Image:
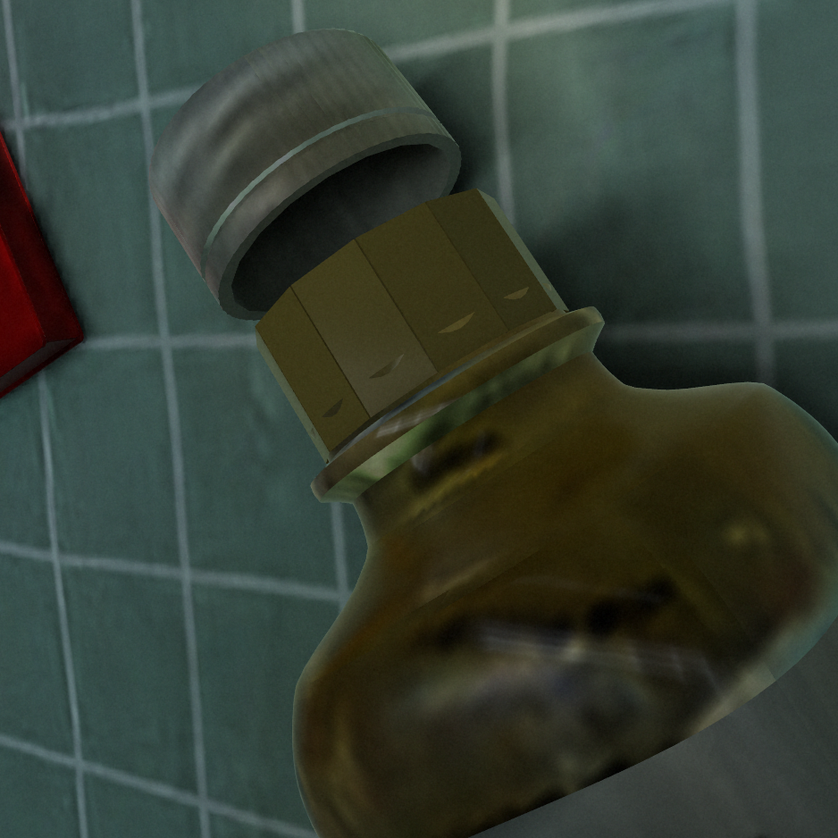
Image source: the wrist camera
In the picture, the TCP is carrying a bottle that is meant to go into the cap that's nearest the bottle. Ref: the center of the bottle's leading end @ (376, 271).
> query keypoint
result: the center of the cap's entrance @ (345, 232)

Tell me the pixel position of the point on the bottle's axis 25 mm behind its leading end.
(480, 438)

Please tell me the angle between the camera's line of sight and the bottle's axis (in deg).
76

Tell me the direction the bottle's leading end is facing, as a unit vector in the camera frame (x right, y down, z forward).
[-0.53, -0.83, 0.19]

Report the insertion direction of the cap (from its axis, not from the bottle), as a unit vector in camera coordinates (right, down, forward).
[-0.57, -0.78, 0.27]

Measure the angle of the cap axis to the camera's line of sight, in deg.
68

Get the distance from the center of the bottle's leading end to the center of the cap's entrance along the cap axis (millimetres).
12.6

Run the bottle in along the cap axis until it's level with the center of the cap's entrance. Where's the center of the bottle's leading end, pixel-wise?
(323, 198)

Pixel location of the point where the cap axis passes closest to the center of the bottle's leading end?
(393, 299)

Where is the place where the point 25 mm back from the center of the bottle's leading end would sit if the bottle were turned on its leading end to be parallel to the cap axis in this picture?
(489, 430)

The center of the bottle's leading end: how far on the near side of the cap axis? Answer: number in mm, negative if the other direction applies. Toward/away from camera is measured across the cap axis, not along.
13.9

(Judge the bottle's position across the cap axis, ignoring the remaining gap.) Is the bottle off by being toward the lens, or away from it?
Toward the lens, 13.9 mm.

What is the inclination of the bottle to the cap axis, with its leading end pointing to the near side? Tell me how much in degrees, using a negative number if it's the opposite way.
5

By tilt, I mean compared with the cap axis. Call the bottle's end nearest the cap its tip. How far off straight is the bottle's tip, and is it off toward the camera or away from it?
5°, toward the camera

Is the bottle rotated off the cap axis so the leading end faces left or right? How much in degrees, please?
3° right

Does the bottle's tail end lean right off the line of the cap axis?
No
